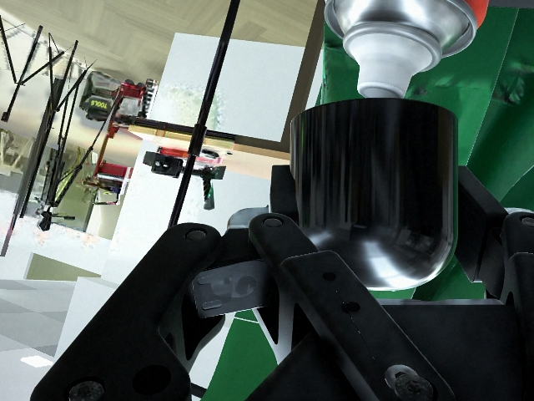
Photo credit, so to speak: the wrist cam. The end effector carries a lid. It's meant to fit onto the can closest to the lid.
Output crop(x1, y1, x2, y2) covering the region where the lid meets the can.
crop(250, 70, 490, 310)
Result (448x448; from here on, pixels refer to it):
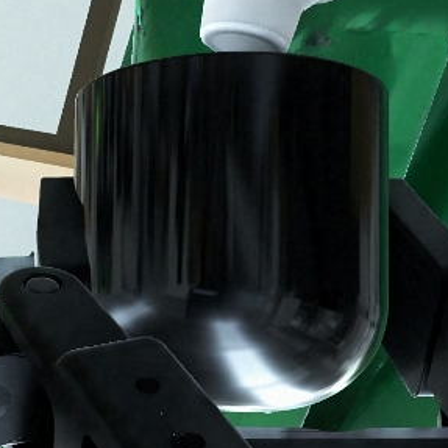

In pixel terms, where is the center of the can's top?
(242, 46)

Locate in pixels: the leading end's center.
(226, 104)

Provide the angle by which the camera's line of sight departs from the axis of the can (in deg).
70°

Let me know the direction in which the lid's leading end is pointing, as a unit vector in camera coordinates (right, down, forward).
[0.04, -0.99, 0.15]

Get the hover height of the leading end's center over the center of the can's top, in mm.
10.3 mm

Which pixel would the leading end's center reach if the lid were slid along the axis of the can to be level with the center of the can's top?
(240, 49)

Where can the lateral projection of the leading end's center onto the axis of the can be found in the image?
(228, 102)

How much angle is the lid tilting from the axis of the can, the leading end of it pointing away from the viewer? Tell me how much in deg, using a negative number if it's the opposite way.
1

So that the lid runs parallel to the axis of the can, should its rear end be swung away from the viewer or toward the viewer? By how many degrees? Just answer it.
Away, 1°

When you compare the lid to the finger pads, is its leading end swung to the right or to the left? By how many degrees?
Right, 2°

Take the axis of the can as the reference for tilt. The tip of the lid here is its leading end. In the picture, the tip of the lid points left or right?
left

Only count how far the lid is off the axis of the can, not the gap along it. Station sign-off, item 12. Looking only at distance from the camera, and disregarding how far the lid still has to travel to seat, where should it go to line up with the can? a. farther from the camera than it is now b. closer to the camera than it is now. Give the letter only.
b

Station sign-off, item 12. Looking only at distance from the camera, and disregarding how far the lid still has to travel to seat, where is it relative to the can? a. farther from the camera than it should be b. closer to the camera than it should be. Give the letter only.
a

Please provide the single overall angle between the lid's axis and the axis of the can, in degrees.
13°
